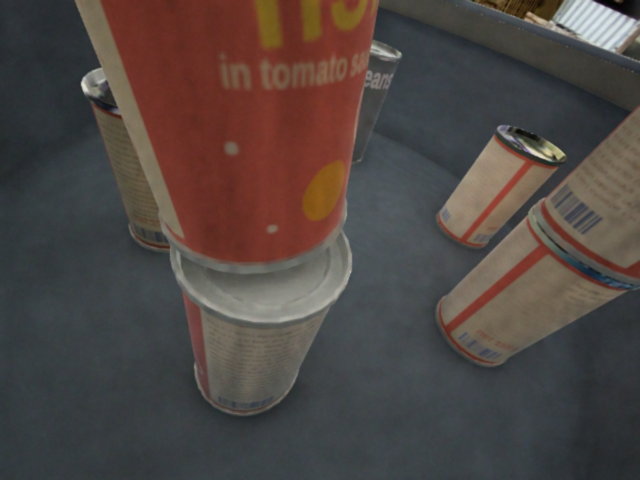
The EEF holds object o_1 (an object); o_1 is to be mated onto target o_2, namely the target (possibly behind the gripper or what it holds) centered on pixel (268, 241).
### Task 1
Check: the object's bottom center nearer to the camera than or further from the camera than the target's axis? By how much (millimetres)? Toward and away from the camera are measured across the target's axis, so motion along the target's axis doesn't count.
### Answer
Further, 8 mm

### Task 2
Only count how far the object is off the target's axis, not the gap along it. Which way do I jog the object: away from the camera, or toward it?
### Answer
toward

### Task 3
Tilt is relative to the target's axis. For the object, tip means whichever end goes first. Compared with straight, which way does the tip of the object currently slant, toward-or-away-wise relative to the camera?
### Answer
Toward the camera

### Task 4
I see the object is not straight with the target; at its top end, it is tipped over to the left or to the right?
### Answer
It is tipped to the left.

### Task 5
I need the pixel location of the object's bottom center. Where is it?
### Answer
(258, 204)

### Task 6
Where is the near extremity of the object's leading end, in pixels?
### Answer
(246, 274)

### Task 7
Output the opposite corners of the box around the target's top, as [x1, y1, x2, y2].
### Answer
[169, 186, 352, 322]

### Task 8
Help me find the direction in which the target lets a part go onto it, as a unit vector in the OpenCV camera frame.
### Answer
[-0.23, 0.67, 0.70]

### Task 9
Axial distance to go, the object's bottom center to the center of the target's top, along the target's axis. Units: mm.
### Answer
7 mm

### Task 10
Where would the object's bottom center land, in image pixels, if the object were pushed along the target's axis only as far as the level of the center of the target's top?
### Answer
(256, 221)
